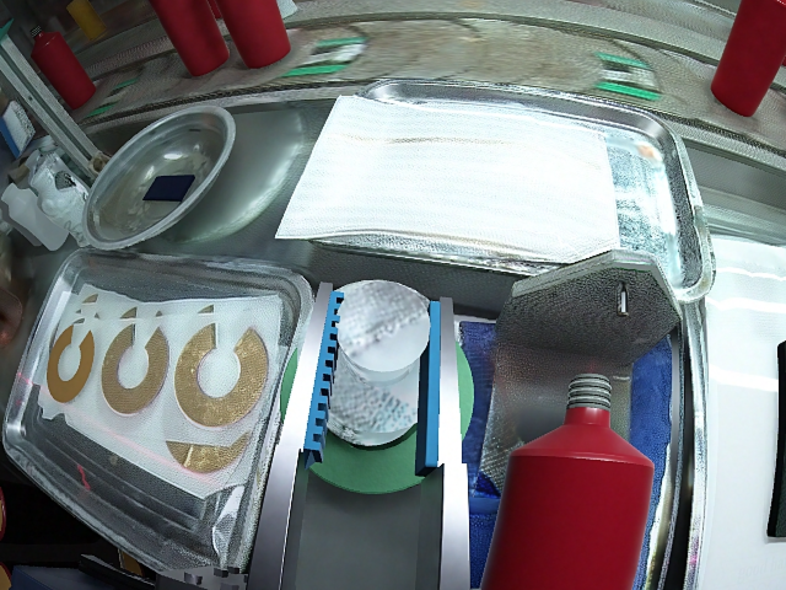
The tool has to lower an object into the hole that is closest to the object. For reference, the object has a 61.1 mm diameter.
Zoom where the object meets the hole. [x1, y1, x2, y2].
[220, 250, 550, 580]
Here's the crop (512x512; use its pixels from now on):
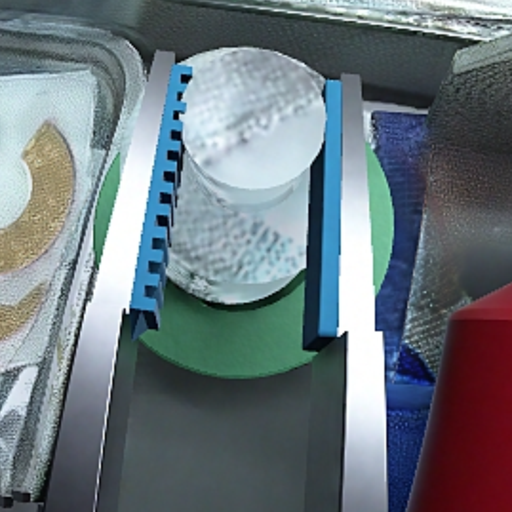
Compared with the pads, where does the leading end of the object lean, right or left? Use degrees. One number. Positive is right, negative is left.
0.4
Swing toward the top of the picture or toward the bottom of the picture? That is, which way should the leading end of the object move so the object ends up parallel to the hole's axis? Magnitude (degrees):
down, 3.3°
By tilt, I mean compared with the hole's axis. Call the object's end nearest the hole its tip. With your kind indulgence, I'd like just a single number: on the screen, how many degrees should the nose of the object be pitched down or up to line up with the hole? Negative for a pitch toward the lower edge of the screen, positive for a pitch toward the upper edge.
-3.3°
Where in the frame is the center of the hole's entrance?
(236, 222)
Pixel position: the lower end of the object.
(231, 216)
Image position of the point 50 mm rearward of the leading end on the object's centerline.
(237, 187)
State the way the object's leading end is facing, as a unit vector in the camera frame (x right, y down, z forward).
[-0.09, 0.39, 0.91]
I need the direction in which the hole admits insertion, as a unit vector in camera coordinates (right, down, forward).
[0.14, 0.44, 0.89]
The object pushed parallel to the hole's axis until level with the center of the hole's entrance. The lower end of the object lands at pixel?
(236, 222)
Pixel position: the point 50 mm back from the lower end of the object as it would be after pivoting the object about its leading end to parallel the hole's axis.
(196, 176)
